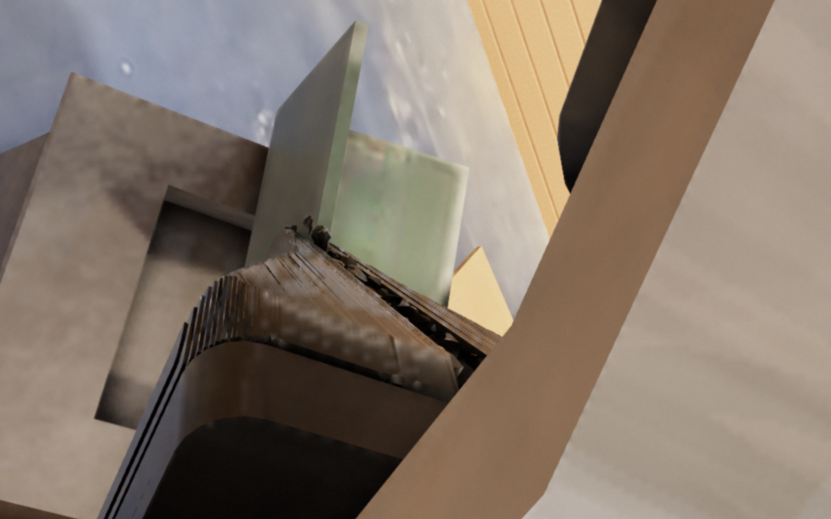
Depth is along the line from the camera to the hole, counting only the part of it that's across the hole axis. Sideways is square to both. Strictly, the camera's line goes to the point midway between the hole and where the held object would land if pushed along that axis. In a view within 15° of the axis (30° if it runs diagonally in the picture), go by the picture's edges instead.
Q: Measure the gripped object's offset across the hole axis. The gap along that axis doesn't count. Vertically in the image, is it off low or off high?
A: High

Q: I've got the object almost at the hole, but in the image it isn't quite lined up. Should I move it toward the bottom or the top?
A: bottom

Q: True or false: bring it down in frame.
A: True

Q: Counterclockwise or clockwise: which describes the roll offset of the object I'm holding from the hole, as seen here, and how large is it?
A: Counterclockwise, 4.7°.

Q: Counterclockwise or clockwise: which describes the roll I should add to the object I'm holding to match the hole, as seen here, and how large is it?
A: Clockwise, 4.7°.

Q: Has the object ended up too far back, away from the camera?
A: Yes

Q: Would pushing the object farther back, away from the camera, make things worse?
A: Yes

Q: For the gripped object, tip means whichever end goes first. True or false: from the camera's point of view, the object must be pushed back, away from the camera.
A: False

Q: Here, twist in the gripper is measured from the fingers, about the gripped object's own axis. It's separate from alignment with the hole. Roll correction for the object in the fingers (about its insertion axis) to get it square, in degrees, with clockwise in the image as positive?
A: 5.1°

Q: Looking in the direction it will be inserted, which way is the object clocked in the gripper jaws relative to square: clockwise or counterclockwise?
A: Counterclockwise

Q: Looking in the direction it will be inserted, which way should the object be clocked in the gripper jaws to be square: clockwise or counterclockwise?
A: Clockwise
